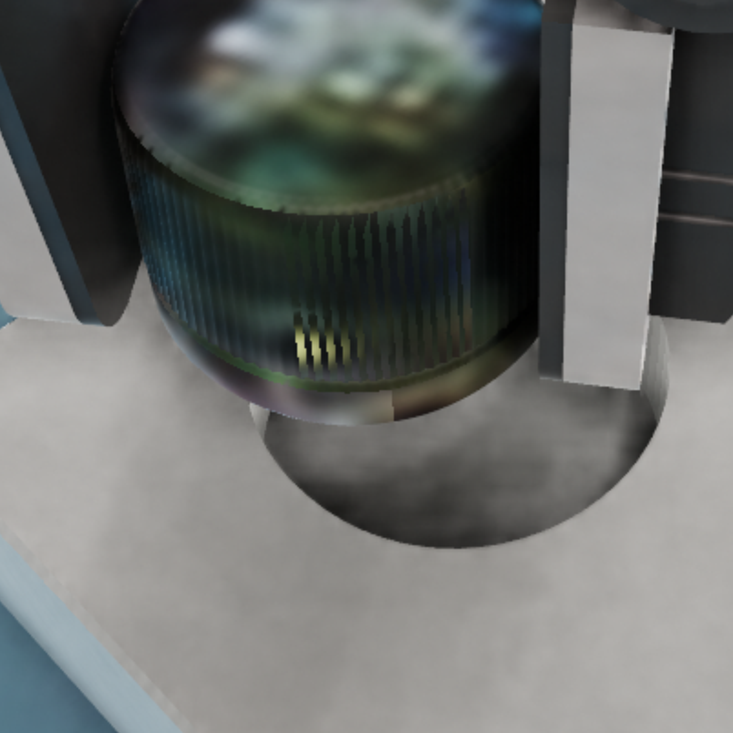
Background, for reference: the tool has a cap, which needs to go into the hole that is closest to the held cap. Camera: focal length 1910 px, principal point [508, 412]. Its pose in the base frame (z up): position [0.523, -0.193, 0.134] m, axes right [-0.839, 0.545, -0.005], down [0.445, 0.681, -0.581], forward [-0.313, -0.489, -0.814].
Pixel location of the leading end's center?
[358, 262]
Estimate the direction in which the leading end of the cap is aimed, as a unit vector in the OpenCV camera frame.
[0.00, 0.61, 0.79]
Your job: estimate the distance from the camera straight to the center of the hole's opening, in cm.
14.4 cm
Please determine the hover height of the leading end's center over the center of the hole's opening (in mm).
10 mm
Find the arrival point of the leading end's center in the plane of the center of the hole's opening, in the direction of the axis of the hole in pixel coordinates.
[367, 347]
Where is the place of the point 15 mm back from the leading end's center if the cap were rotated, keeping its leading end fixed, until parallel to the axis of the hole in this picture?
[342, 113]
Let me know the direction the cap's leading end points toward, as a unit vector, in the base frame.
[0.02, 0.03, -1.00]
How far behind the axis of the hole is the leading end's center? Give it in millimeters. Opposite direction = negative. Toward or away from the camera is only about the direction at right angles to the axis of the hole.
2
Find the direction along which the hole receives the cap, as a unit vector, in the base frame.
[0.00, 0.00, -1.00]
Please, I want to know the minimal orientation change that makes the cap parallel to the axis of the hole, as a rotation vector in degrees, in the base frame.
[-2, 1, 0]
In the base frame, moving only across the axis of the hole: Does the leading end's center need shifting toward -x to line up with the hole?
yes
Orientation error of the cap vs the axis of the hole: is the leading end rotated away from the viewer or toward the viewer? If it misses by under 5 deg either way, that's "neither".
neither
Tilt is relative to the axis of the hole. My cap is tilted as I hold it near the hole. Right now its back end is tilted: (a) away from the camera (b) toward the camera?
a
